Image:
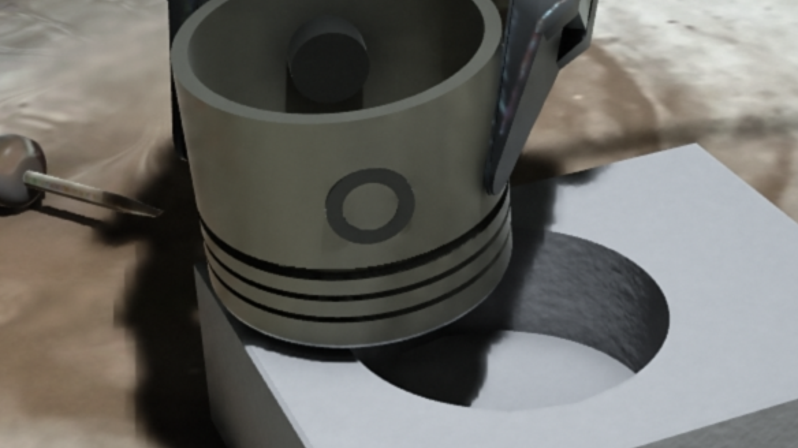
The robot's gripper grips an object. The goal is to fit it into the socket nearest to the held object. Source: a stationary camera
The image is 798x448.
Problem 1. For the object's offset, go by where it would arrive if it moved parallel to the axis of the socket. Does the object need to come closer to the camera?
Yes.
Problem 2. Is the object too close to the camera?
No.
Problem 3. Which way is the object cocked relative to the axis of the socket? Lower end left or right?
Right
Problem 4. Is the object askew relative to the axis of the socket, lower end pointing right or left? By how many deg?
Right, 2.5 degrees
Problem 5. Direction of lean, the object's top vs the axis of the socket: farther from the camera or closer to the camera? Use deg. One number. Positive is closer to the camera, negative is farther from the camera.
4.6
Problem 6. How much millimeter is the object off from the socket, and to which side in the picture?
28.2 mm to the left
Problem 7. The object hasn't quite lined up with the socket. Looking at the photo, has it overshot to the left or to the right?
It has overshot to the left.
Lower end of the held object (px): x=360, y=253
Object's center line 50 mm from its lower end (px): x=335, y=35
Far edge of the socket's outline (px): x=495, y=226
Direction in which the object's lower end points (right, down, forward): [0.08, 0.80, 0.59]
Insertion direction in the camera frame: [0.04, 0.85, 0.53]
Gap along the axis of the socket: 5.9 mm
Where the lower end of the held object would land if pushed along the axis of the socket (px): x=361, y=278
